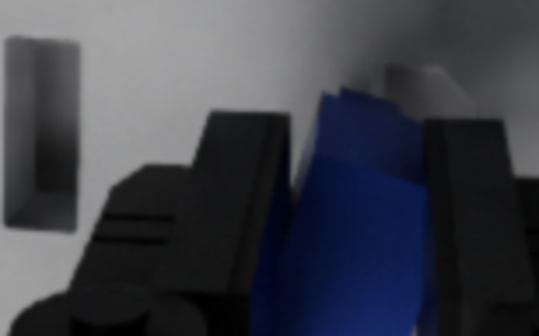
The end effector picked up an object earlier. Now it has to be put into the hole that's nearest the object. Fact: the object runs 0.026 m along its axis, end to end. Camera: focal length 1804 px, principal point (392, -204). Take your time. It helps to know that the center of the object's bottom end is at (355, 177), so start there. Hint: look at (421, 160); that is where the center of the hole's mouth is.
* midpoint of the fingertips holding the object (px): (351, 257)
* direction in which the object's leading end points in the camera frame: [0.01, -0.14, 0.99]
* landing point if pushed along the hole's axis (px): (358, 170)
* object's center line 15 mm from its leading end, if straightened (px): (333, 236)

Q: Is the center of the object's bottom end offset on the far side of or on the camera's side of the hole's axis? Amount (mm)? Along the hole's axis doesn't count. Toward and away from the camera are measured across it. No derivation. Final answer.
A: 3.0 mm to the far side

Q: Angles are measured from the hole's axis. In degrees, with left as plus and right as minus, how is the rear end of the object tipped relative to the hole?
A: -6°

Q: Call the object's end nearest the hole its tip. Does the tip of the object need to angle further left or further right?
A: Further right

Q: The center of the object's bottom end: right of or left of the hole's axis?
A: left

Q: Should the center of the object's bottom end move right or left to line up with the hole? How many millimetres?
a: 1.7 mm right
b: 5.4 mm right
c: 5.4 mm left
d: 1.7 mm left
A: b
